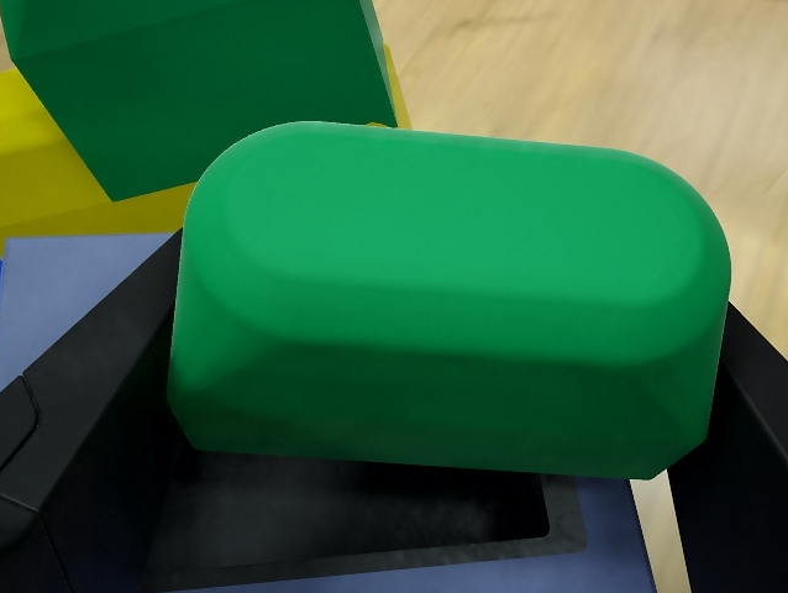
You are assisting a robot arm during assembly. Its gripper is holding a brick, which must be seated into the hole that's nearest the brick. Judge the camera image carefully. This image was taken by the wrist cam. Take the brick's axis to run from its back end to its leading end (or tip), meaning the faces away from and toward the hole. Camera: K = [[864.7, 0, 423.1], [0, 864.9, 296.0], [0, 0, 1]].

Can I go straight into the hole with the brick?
Not yet. Tilt the brick's back end 5 degrees away from the camera, pivoting on its leading end. Twist it 9 degrees counterclockwise, as seen from its back end. Shift the brick 14.4 mm left and 12.5 mm toward the camera. Then push it straight in.
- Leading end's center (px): (431, 357)
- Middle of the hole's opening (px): (315, 444)
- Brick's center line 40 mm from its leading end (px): (469, 215)
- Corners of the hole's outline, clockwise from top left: (88, 356), (512, 334), (551, 536), (70, 580)
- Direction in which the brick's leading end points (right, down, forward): [-0.09, 0.43, 0.90]
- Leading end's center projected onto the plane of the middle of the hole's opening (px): (423, 384)
